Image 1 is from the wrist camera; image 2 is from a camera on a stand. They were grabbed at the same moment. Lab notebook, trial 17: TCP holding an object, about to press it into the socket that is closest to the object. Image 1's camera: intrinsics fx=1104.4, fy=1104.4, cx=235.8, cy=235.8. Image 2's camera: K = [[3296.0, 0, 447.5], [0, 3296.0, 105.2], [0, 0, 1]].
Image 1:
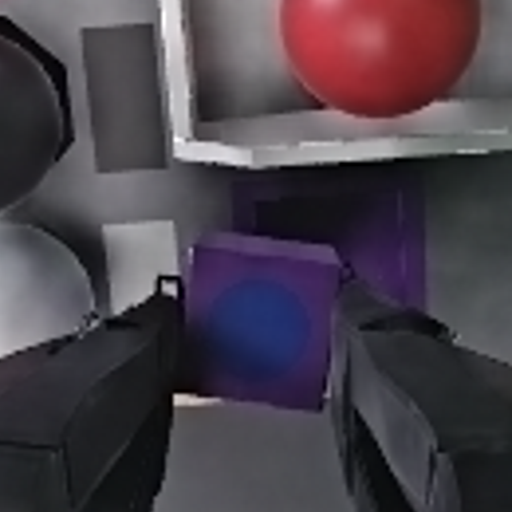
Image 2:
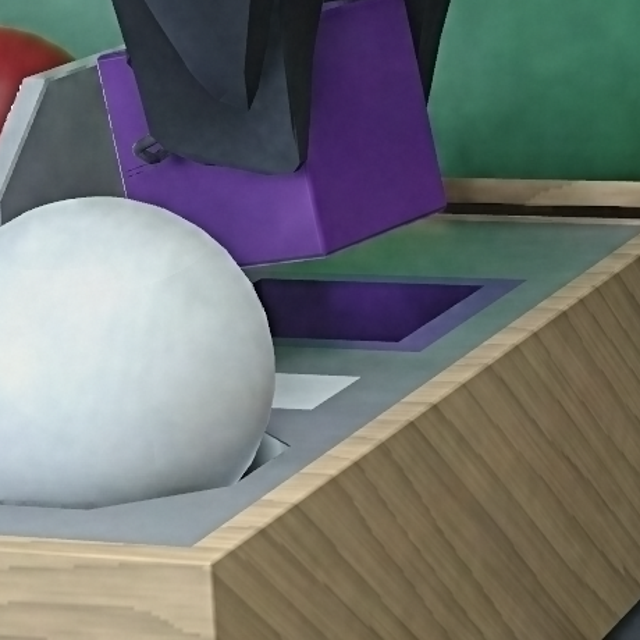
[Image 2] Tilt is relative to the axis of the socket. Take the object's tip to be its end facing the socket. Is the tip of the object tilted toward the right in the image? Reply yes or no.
yes
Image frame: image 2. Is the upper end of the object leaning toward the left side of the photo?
Yes
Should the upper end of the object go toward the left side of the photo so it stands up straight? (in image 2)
No
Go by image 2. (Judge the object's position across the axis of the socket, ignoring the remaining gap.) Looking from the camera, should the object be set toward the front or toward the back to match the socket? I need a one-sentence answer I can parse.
It should be set toward the back.
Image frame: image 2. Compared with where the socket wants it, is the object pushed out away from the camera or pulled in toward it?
Pulled in
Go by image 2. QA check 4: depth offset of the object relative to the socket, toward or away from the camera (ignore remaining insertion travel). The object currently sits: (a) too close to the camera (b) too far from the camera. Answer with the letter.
a
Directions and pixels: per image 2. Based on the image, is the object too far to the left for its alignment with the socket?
Yes
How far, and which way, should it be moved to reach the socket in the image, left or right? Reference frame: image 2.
2.5 mm right
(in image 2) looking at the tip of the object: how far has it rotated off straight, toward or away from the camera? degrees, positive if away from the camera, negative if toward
-5°
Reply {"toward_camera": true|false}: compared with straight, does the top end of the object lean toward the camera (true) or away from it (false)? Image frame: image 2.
{"toward_camera": false}
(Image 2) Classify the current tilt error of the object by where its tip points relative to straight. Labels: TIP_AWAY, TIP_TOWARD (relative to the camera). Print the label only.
TIP_TOWARD
